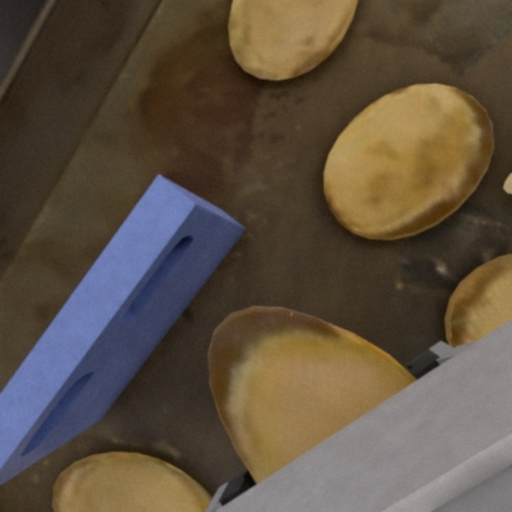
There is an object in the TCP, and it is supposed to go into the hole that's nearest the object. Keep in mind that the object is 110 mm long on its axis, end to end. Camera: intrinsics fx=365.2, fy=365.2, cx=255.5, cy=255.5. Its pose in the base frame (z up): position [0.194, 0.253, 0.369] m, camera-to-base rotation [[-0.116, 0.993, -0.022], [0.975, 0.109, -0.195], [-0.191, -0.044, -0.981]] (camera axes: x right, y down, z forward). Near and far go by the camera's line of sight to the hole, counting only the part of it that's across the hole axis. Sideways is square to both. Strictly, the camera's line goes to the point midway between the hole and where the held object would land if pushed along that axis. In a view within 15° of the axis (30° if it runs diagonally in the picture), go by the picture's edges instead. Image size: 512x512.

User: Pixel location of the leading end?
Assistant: (223, 321)

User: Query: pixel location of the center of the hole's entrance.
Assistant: (157, 279)

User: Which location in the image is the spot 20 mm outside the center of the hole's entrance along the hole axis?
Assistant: (193, 310)

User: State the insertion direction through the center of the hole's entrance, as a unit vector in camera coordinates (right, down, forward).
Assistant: [-0.77, -0.61, 0.18]

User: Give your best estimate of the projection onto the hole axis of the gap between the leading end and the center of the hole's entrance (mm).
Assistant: 33

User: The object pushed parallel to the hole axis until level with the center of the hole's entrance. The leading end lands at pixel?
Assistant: (158, 266)

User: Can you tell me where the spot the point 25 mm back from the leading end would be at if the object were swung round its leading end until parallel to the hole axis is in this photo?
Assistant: (275, 366)

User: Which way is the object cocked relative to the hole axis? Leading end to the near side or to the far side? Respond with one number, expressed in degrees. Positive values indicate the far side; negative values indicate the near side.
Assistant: -4

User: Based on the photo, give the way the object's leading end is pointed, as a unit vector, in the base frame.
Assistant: [-0.62, -0.78, 0.03]

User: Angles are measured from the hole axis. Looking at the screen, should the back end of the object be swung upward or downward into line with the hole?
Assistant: upward

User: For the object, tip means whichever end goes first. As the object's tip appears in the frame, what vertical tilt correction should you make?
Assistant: Tip tilted down

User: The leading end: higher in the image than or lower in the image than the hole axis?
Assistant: higher

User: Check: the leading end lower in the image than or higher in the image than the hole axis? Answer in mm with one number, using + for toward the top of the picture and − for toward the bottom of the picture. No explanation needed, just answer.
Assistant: 4

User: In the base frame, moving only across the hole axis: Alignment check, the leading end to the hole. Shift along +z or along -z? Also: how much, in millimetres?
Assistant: 7 mm -z

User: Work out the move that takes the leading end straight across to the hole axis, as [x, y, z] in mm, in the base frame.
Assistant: [5.7, -3.5, -7.2]

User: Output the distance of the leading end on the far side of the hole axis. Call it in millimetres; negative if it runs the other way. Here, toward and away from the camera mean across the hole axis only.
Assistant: -9

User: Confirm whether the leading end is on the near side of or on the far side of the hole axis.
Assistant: near side
